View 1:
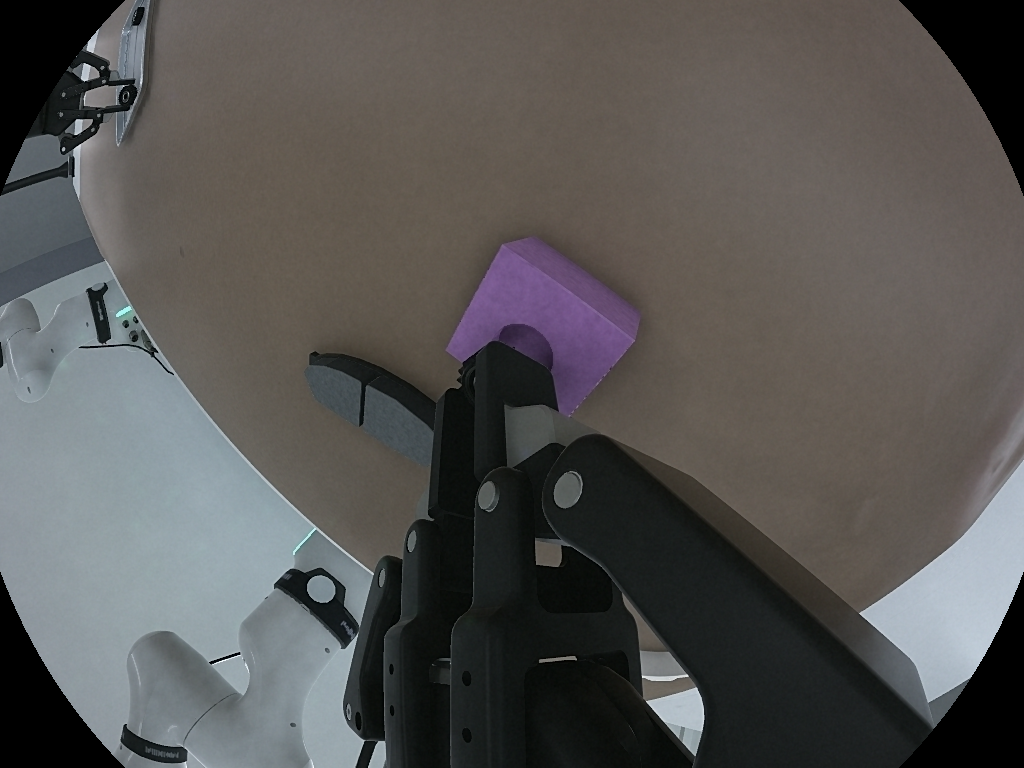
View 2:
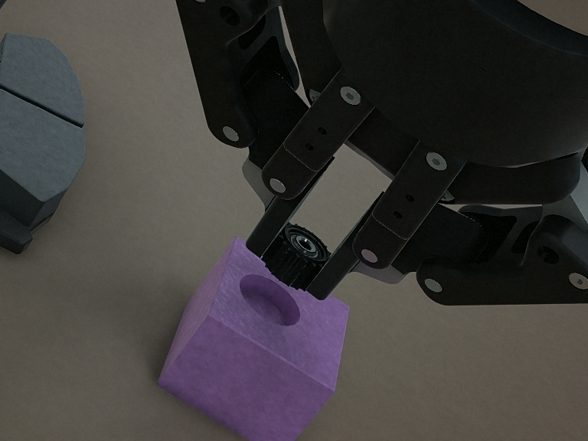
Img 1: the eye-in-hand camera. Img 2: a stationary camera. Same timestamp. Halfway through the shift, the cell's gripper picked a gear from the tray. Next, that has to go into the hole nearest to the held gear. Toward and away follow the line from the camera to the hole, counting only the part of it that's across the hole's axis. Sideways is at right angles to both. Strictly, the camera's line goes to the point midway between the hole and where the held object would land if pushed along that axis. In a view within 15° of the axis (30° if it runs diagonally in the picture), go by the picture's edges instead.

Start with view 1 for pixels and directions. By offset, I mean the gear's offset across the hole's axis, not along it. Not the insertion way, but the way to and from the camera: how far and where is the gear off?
1.6 mm too far from the camera
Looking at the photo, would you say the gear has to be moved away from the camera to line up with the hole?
No
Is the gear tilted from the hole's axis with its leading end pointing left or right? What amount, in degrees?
Right, 1°
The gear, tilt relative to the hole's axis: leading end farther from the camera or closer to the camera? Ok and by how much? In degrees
0°
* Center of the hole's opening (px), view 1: (520, 355)
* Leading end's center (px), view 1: (503, 373)
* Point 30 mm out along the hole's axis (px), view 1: (479, 398)
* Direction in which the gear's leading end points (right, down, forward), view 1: [0.39, -0.41, 0.83]
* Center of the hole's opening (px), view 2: (270, 299)
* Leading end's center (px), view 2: (286, 269)
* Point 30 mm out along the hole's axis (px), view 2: (322, 230)
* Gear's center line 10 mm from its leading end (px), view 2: (304, 246)
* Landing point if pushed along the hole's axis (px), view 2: (266, 296)
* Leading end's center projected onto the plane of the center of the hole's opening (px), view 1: (517, 358)
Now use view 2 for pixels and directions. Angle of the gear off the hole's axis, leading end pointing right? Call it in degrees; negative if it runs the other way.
0
